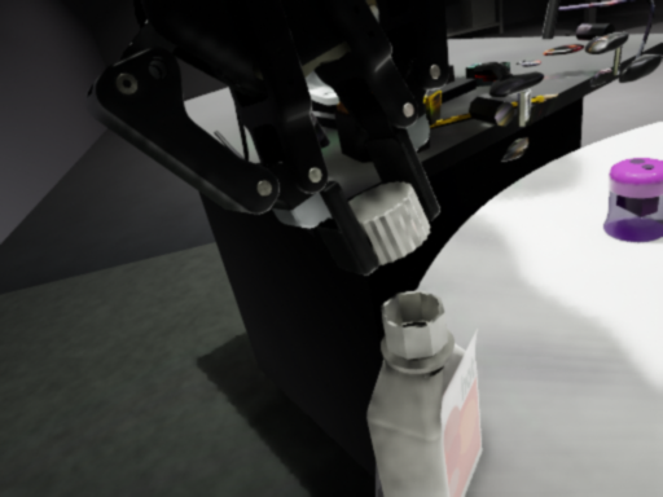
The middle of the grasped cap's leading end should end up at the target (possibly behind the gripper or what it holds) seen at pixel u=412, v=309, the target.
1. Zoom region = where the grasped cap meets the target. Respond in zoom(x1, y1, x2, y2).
zoom(290, 150, 520, 380)
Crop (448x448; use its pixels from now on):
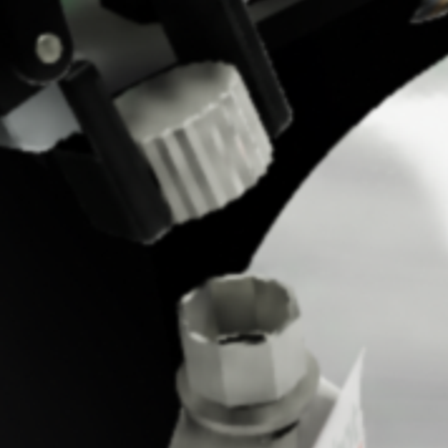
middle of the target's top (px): (237, 309)
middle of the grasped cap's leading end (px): (196, 178)
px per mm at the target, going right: 4.7
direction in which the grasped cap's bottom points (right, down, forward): [0.43, 0.82, 0.39]
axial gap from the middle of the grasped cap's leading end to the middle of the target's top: 30.8 mm
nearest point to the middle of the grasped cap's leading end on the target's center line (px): (221, 186)
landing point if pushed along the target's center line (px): (214, 298)

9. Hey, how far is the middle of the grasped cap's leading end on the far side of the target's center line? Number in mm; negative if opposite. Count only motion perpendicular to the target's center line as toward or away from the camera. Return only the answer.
+4.8

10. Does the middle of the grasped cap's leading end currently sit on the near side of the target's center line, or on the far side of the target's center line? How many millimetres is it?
4.8 mm to the far side

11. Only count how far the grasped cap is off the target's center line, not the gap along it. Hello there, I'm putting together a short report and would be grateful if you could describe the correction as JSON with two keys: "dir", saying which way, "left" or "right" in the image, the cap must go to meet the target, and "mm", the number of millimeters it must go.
{"dir": "right", "mm": 4.6}

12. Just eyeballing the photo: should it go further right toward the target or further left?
It should go further right.

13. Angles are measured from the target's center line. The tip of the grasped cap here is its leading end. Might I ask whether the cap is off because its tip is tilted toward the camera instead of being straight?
Yes

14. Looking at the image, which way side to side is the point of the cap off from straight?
Right

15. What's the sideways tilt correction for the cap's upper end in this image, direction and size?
Right, 15°
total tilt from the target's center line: 15°
